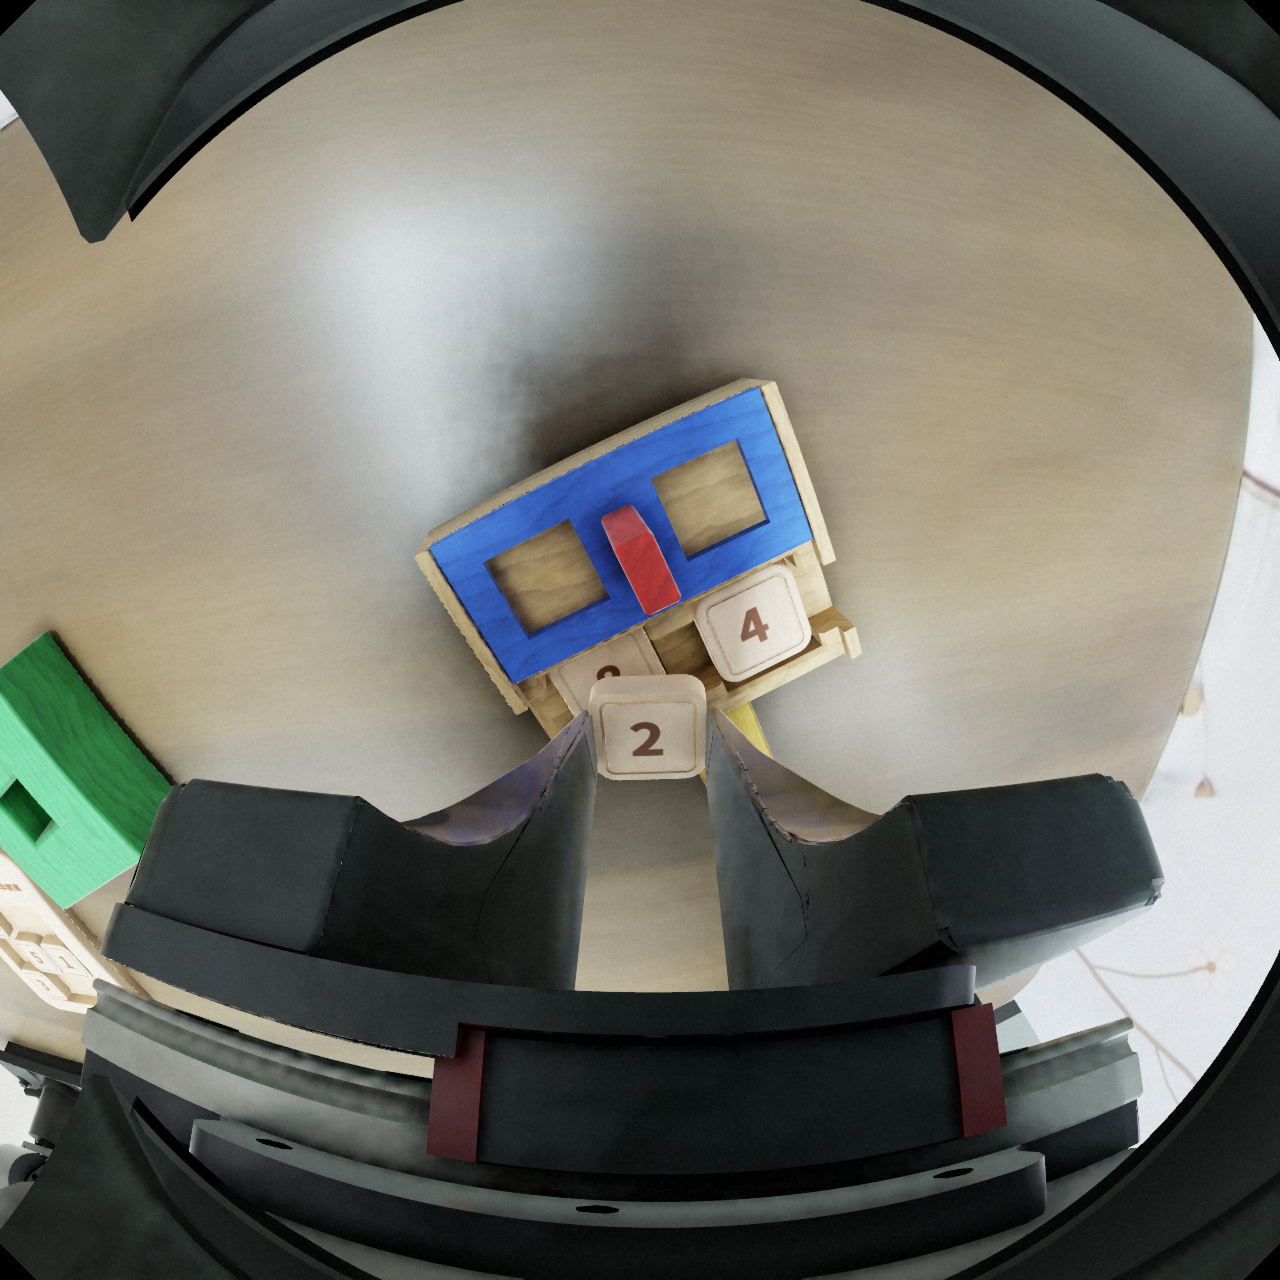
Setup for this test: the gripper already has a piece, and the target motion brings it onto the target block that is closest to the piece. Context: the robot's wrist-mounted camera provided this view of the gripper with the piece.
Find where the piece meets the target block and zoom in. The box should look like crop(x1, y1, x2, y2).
crop(520, 560, 800, 840)
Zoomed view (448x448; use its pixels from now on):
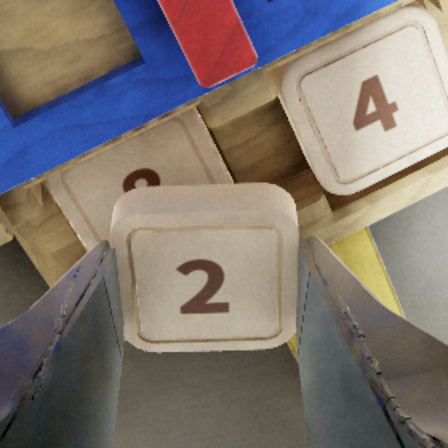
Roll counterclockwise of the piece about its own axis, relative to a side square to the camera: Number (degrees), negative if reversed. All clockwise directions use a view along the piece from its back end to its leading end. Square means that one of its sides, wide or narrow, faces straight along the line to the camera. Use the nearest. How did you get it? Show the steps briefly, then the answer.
Across its leading end, its midline runs from [118, 258] to [295, 253]
Square to the camera, that would run from [118, 254] to [295, 256]
So it's rolled about 3° counterclockwise
Answer: 3
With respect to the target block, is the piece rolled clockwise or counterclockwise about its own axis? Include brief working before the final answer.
Across its leading end, its midline runs from [118, 258] to [295, 253]
Matched to the target block, that would run from [127, 282] to [289, 227]
So it's rolled about 21° clockwise
Answer: clockwise
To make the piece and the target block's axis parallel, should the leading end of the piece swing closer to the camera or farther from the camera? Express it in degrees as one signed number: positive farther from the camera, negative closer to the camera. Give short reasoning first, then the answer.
Leading end at [207, 256]
10 mm back along its center line: [206, 297]
If it were straight, that would be at [219, 292]
The difference has a component of 2.0 px farther from the camera
At about 5.3 px/mm, that's 2.0 / 5.3 = 0.4 mm
Its back end leans asin(0.4 / 10) = 2° that way, so its leading end points closer to the camera
Answer: 2
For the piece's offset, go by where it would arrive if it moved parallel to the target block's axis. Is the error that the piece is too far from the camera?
Yes
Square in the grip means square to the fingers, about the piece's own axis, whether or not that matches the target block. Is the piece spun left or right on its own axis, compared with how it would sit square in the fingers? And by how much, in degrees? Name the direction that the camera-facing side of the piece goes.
left, 1°
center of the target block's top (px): [146, 194]
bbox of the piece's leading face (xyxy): [109, 179, 296, 324]
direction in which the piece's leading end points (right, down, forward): [0.02, -0.51, 0.86]
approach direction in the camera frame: [-0.17, -0.43, 0.89]
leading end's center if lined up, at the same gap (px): [159, 245]
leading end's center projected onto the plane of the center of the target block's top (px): [190, 205]
